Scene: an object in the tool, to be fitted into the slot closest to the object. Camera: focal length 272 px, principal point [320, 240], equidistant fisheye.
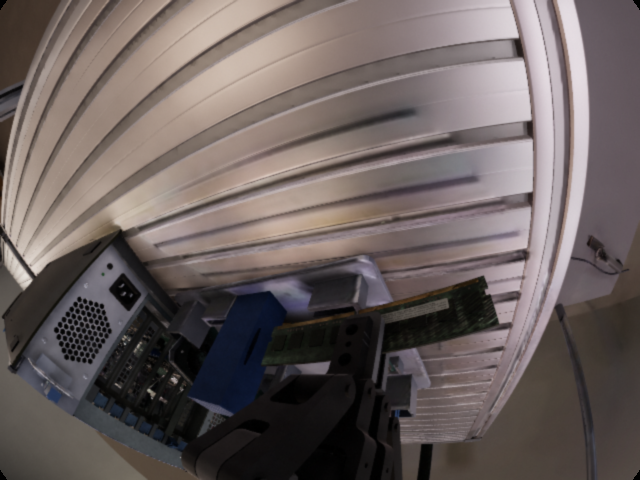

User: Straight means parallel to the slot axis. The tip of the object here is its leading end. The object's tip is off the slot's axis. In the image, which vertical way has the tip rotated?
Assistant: Down
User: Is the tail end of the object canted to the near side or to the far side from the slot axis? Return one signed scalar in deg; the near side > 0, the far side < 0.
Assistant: 2
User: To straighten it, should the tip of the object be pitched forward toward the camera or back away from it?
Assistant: The tip should be pitched forward toward the camera.
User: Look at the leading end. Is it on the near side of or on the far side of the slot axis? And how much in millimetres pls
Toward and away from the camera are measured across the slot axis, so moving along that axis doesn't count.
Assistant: 0 mm
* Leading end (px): [268, 345]
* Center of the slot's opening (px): [252, 345]
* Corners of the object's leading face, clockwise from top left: [274, 326], [275, 328], [262, 366], [260, 365]
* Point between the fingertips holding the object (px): [366, 333]
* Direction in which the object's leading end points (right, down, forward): [-0.85, 0.31, 0.43]
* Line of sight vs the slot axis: 47 deg
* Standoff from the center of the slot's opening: 14 mm
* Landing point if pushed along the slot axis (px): [252, 345]
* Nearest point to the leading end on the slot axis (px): [268, 345]
